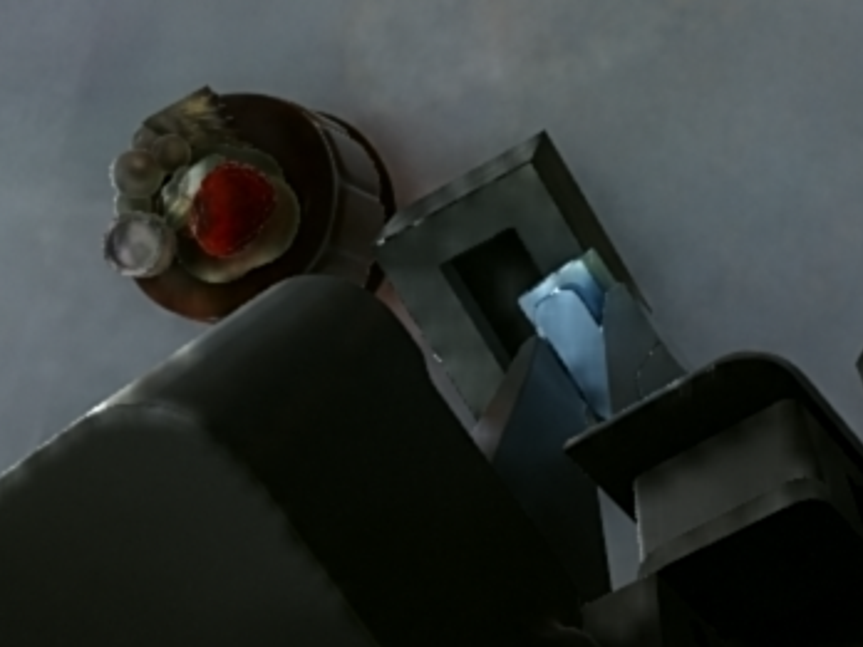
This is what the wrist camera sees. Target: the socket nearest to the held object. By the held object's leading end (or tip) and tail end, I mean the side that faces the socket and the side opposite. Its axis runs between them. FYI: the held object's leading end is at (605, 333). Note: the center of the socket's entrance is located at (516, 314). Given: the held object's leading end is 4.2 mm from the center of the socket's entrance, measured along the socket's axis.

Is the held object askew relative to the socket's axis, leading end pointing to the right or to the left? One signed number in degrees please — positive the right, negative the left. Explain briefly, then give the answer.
Leading end at (605, 333)
10 mm back along its center line: (592, 348)
If it were straight, that would be at (602, 354)
The difference has a component of 10.9 px to the left
At about 5.24 px/mm, that's 10.9 / 5.24 = 2.1 mm
Its tail end leans asin(2.1 / 10) = 12° that way, so its leading end points to the right
Answer: +12
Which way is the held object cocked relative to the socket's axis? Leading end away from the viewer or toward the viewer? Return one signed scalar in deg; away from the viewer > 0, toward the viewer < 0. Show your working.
Leading end at (605, 333)
10 mm back along its center line: (592, 348)
If it were straight, that would be at (602, 354)
The difference has a component of 3.2 px toward the viewer
At about 4.76 px/mm, that's 3.2 / 4.76 = 0.7 mm
Its tail end leans asin(0.7 / 10) = 4° that way, so its leading end points away from the viewer
Answer: +4
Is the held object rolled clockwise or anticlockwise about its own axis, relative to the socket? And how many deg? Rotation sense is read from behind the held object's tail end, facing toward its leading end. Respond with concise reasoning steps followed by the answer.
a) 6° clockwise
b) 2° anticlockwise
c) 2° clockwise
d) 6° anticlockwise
Across its leading end, its midline runs from (561, 267) to (648, 400)
Matched to the socket, that would run from (568, 263) to (641, 403)
So it's rolled about 6° anticlockwise
Answer: d
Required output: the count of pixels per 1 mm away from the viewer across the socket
4.4
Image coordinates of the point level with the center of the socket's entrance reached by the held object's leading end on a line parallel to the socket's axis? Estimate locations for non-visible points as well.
(606, 325)
